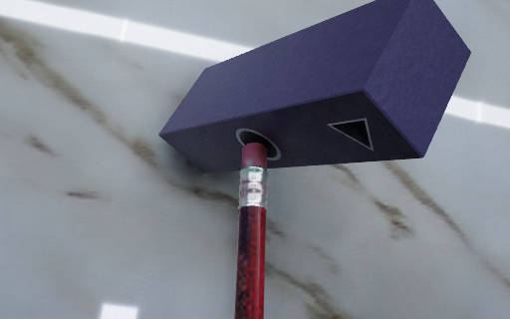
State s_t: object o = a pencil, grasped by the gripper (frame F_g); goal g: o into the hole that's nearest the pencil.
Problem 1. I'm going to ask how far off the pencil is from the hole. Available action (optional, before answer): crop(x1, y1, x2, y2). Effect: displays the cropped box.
crop(140, 90, 300, 250)
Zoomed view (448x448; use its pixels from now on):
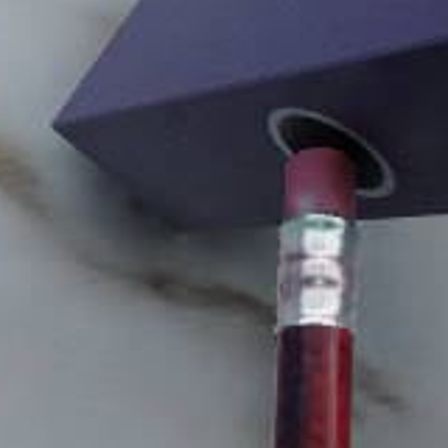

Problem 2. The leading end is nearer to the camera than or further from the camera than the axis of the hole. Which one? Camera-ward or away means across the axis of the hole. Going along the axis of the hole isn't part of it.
nearer

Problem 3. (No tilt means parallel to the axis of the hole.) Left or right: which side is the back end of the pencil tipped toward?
Right

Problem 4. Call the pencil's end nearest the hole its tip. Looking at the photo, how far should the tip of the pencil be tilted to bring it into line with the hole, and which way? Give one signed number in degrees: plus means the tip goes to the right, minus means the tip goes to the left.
26°
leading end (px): (321, 159)
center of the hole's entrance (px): (330, 153)
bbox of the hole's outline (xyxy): [277, 115, 384, 190]
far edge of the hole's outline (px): (318, 173)
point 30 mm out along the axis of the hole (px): (183, 393)
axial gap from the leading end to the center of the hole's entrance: 2.1 mm
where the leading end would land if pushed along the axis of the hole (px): (331, 144)
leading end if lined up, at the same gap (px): (321, 168)
